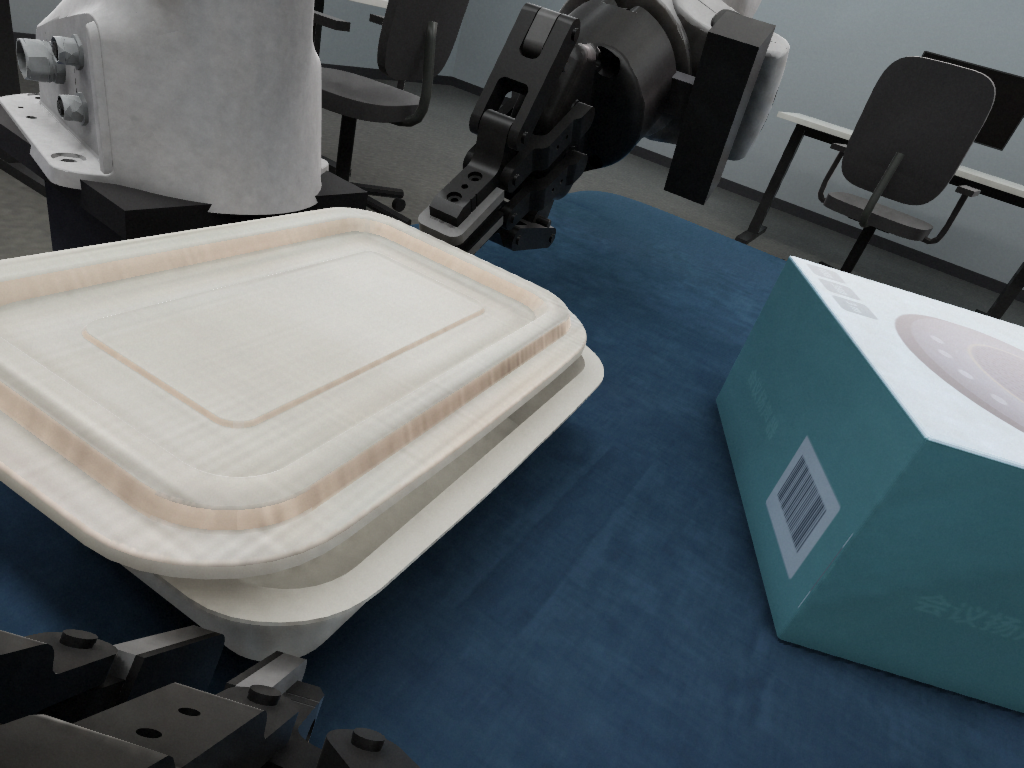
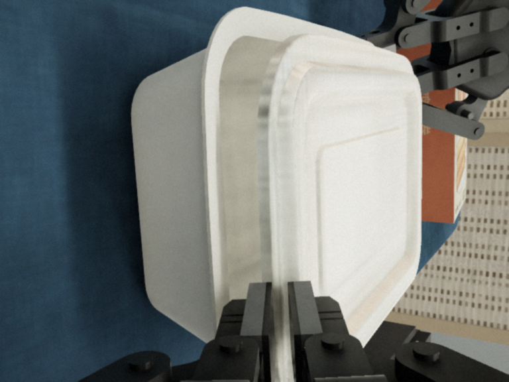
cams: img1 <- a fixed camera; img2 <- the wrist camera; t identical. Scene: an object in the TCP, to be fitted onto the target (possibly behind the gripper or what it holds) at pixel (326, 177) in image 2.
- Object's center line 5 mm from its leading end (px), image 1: (323, 312)
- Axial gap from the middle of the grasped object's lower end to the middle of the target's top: 12.7 mm
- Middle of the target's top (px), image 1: (359, 364)
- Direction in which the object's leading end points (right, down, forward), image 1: [-0.27, 0.83, 0.50]
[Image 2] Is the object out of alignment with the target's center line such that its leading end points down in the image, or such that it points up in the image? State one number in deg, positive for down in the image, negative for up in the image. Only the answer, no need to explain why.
0
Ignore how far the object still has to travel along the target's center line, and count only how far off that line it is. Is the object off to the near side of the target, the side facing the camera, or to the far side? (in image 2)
far
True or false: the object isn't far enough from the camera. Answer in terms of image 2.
False
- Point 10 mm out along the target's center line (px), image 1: (363, 338)
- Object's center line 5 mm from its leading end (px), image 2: (372, 197)
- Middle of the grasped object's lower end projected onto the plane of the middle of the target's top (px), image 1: (317, 361)
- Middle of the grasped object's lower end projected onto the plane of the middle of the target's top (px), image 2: (334, 195)
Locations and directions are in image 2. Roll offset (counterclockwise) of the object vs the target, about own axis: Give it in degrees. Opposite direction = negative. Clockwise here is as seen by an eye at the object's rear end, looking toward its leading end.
0
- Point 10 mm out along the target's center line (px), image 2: (348, 178)
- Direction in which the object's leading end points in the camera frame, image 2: [-0.87, -0.05, 0.49]
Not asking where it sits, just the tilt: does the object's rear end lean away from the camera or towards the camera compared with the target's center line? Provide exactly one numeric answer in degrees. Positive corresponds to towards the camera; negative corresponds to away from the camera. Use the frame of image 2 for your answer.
1
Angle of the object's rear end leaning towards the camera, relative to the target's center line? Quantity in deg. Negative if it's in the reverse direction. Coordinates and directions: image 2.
1
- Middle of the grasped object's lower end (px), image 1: (321, 327)
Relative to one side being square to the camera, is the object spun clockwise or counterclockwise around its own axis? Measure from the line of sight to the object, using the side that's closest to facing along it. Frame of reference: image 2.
Counterclockwise
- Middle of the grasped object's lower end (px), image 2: (361, 196)
